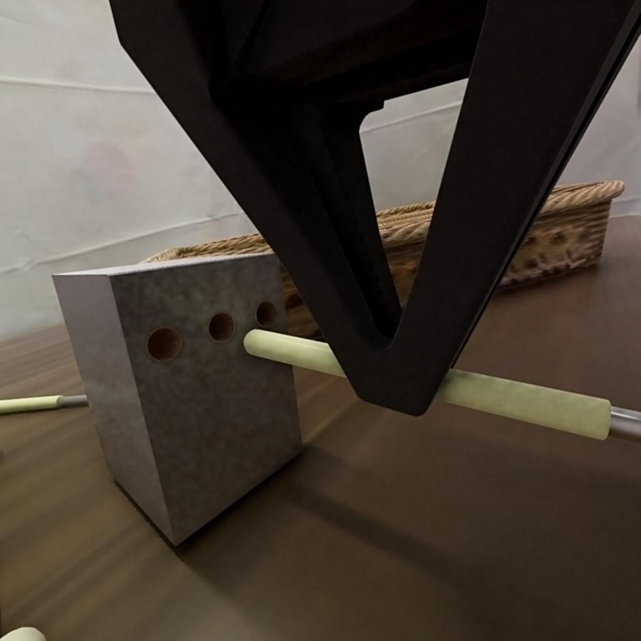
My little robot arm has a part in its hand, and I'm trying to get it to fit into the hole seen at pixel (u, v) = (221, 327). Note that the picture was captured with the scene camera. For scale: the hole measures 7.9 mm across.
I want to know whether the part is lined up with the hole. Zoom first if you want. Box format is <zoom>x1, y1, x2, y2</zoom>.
<zoom>180, 270, 340, 430</zoom>
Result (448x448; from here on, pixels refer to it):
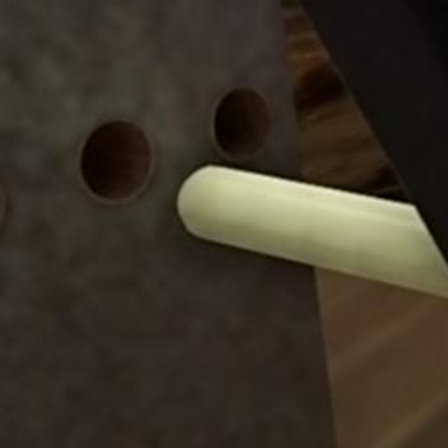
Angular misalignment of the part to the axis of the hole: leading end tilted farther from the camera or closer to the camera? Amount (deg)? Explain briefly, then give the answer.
Leading end at (195, 198)
20 mm back along its center line: (347, 232)
If it were straight, that would be at (332, 227)
The difference has a component of 16.7 px farther from the camera
At about 7.64 px/mm, that's 16.7 / 7.64 = 2.2 mm
Its rear end leans asin(2.2 / 20) = 6° that way, so its leading end points closer to the camera
So: 6° closer
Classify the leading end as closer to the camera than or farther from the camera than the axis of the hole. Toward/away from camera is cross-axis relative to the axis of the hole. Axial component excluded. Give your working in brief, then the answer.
Leading end at (195, 198), hole at (116, 160)
Gap along the axis ≈ 2.9 mm
Pushed straight in, it lands at (178, 195)
Its miss has a component of 67.5 px farther from the camera
Scale that way ≈ 8.29 px/mm
Offset = 67.5 / 8.29 = 8.1 mm
So: Farther
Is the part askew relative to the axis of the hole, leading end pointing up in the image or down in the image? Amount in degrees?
1° up
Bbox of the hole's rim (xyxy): [79, 120, 151, 200]
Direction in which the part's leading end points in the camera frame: [-0.81, -0.12, 0.57]
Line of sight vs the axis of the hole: 33°
